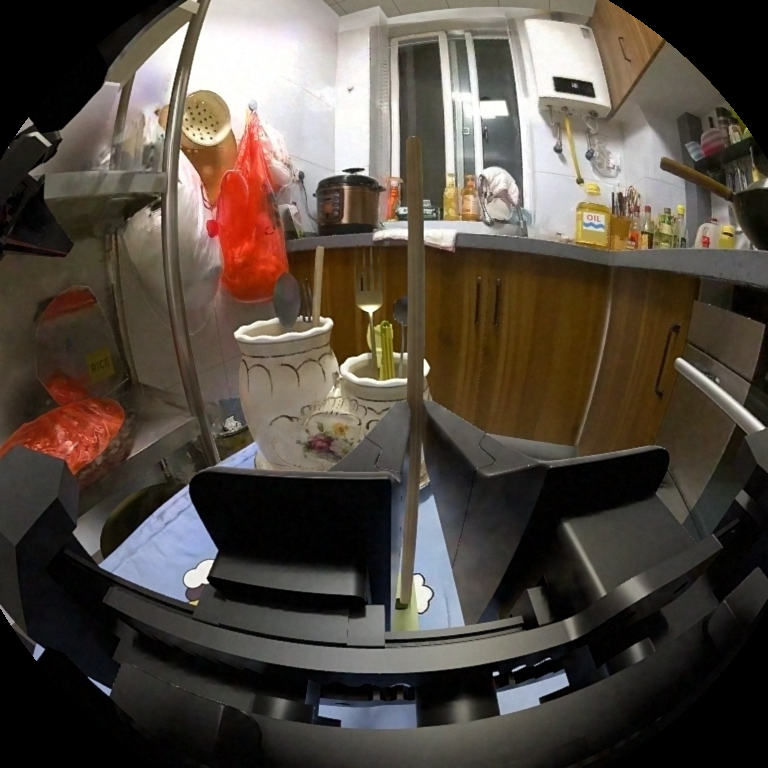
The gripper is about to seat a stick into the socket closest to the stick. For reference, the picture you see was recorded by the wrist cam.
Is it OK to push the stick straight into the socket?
No. Tilt the stick's top 4° toward the camera, pivoting on its bottom. Shift the stick 2.5 mm left and 1.9 mm toward the camera. Then slide it straight in.

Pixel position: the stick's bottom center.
(405, 599)

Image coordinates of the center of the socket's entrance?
(400, 603)

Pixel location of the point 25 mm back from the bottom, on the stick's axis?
(406, 577)

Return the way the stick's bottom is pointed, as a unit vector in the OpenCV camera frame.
[0.01, 0.94, 0.33]

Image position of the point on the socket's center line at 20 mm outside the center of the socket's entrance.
(401, 588)

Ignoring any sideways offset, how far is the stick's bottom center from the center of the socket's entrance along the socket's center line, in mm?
1.9 mm

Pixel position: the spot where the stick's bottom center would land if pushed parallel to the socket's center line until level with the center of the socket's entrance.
(405, 601)

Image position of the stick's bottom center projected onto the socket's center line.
(400, 602)
